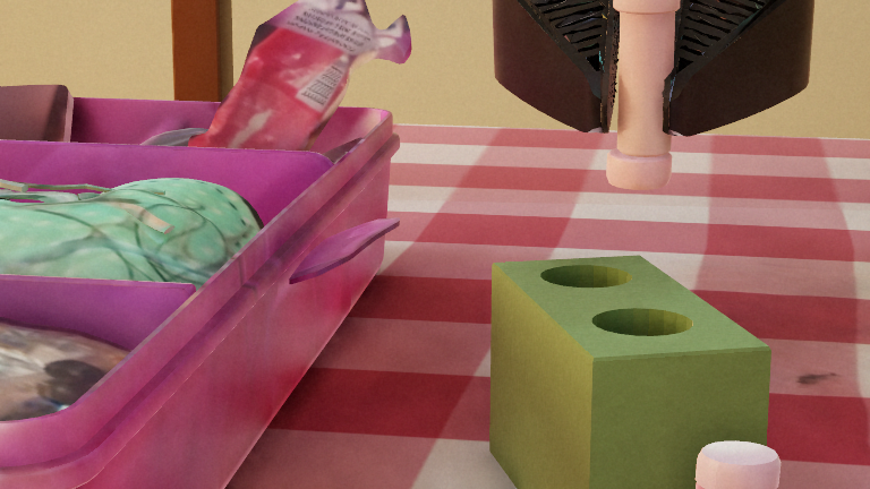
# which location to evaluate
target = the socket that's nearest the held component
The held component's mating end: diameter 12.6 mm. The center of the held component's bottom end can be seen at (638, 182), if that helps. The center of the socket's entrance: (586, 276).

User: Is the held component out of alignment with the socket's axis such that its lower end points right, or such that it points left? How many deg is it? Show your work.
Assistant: Lower end at (638, 182)
30 mm back along its center line: (643, 29)
If it were straight, that would be at (643, 28)
The difference has a component of 0.5 px right
At about 5.3 px/mm, that's 0.5 / 5.3 = 0.1 mm
Its rear end leans asin(0.1 / 30) = 0° that way
So: 0°
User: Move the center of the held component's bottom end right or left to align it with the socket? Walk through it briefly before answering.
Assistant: Lower end at (638, 182), socket at (586, 276)
Gap along the axis ≈ 19.0 mm
Pushed straight in, it lands at (635, 276)
Its miss has a component of 49.0 px right
Scale that way ≈ 5.09 px/mm
Offset = 49.0 / 5.09 = 9.6 mm
So: Left
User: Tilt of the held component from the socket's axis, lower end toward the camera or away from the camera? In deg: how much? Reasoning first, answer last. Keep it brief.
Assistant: If it were straight, the held component would be seen about 79° from end-on
It's seen about 75° from end-on
Its rear end leans 79 - 75 = 4° toward the camera, so its lower end points away from the camera
So: Away, 4°
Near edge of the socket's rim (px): (585, 288)
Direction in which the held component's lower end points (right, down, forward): [0.00, 0.96, 0.29]
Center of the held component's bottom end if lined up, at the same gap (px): (588, 181)
